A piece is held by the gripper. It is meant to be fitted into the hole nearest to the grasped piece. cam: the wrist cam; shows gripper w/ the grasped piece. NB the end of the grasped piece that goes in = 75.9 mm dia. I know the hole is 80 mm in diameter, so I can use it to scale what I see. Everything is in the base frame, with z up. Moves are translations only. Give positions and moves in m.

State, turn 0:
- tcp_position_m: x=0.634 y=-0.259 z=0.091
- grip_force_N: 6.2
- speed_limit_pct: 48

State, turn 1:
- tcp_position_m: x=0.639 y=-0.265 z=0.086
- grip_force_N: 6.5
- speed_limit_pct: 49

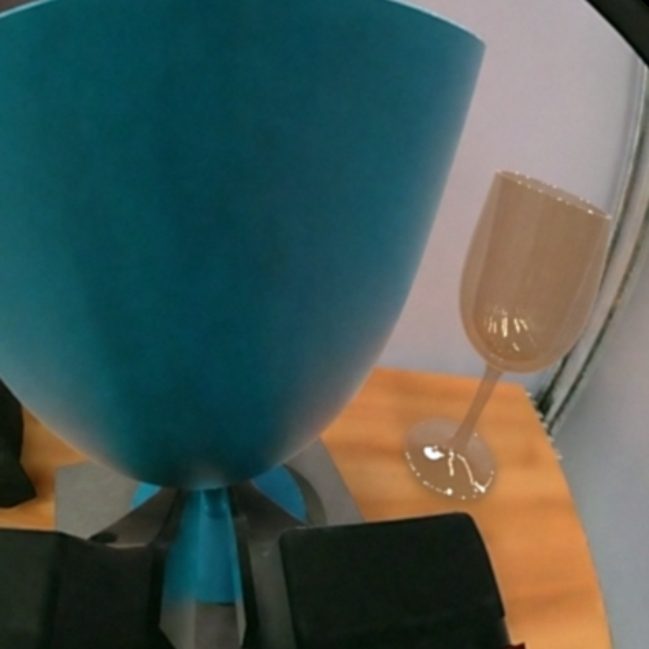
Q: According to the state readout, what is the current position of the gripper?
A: x=0.639 y=-0.265 z=0.086
